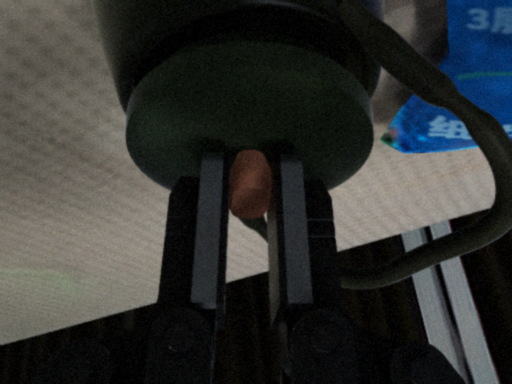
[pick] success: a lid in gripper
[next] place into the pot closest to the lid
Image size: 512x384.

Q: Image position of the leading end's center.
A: (250, 107)
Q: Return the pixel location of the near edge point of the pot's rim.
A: (240, 7)
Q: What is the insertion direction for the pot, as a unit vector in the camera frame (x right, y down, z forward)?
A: [-0.10, -0.87, 0.48]
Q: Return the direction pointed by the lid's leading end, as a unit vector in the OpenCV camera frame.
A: [-0.01, -0.88, 0.48]
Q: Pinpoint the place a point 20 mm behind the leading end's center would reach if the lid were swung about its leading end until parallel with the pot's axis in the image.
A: (257, 167)
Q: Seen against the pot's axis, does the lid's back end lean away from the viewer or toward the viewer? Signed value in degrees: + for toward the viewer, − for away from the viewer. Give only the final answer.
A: 0
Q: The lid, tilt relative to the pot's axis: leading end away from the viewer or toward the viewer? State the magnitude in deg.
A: 0°
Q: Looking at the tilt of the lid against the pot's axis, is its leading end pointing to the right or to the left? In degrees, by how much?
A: Right, 6°
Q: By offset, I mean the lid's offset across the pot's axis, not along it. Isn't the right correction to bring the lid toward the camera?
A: No
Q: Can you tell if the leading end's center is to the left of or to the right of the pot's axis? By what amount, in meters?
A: Left, 0.0008 m
